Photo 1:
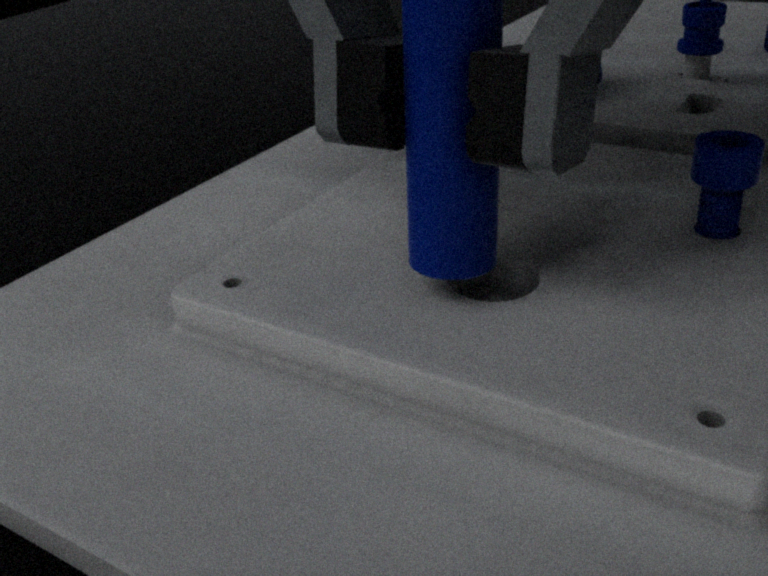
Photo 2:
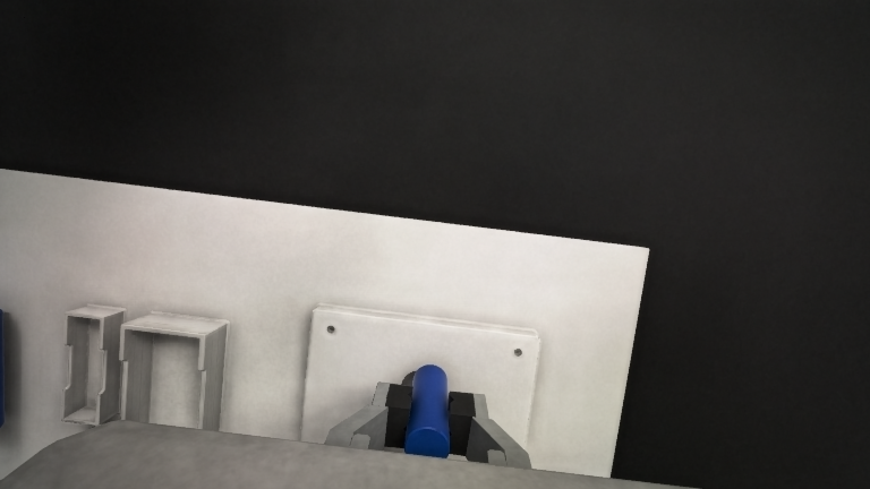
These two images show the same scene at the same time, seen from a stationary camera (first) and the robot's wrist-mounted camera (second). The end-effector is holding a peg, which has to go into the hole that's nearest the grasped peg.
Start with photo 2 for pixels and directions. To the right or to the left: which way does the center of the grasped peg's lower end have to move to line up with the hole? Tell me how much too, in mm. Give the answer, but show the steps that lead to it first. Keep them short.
Leading end at (430, 380), hole at (418, 388)
Gap along the axis ≈ 5.7 mm
Pushed straight in, it lands at (430, 375)
Its miss has a component of 10.5 px to the right
Scale that way ≈ 2.06 px/mm
Offset = 10.5 / 2.06 = 5.1 mm
So: Left, 5.1 mm

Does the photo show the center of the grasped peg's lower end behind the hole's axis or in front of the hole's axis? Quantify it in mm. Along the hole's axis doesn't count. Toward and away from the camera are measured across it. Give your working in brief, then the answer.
Photo 2: leading end at (430, 380), hole at (418, 388)
Photo 1: leading end at (452, 262), hole at (493, 277)
Let g be the gap along the axis, d the offset away from photo 2's camera, and s the offset to the right in photo 2
s ≈ 5.1 mm
In photo 2 it looks -4.1 mm out along the axis: 0.42 g + 0.91 d - 0.03 s = -4.1
In photo 1 it looks 2.8 mm out along the axis: 0.87 g + 0.45 d + 0.2 s = 2.8
Solving: g = 5.6 mm, d = -6.9 mm
So: In front, 6.9 mm

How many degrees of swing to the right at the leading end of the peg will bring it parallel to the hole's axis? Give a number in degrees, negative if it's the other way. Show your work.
Leading end at (430, 380)
30 mm back along its center line: (428, 417)
If it were straight, that would be at (428, 412)
The difference has a component of 0.5 px to the right
At about 2.52 px/mm, that's 0.5 / 2.52 = 0.2 mm
Its tail end leans asin(0.2 / 30) = 0° that way
So: 0

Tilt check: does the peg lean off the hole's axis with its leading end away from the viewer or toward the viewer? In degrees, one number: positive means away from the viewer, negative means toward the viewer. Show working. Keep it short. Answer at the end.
If it were straight, the peg would be seen about 24° from end-on
It's seen about 28° from end-on
Its tail end leans 28 - 24 = 4° away from the viewer, so its leading end points toward the viewer
So: -4
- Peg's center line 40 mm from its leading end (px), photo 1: (452, 38)
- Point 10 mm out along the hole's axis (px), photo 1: (493, 230)
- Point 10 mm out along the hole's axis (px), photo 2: (417, 397)
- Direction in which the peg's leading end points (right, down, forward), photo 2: [0.01, -0.16, 0.99]
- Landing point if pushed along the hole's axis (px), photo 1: (453, 289)

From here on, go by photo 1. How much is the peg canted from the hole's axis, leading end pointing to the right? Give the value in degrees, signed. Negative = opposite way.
-1

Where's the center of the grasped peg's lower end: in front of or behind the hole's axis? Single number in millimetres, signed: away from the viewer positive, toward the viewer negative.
-4.2
